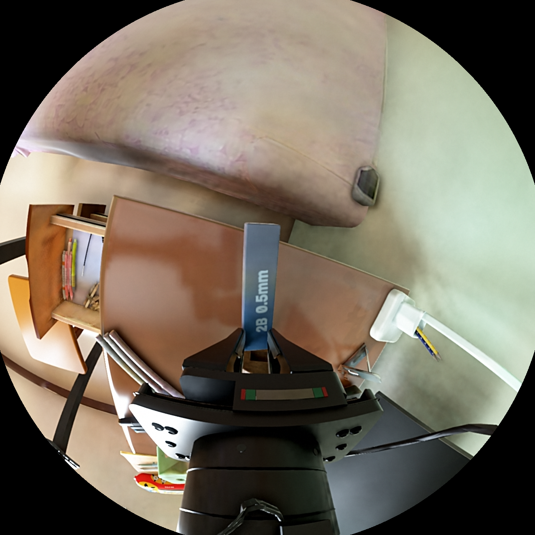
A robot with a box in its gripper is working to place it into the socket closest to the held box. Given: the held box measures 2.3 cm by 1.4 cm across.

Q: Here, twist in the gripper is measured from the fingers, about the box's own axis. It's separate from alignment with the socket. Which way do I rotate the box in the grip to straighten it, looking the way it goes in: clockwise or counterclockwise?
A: clockwise
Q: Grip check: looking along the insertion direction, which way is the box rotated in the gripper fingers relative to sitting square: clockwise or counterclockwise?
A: Counterclockwise
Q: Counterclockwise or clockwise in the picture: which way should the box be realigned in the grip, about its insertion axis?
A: clockwise
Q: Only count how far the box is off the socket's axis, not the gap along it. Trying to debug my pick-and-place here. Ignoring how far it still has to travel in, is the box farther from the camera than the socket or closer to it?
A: Closer
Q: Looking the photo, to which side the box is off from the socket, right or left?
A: Left
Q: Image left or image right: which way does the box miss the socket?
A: Image left
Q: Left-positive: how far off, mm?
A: 6.8 mm
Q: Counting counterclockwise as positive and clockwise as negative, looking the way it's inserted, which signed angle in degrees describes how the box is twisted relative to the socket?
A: 15°
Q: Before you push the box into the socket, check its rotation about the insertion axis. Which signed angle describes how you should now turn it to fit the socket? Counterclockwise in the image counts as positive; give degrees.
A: -15°
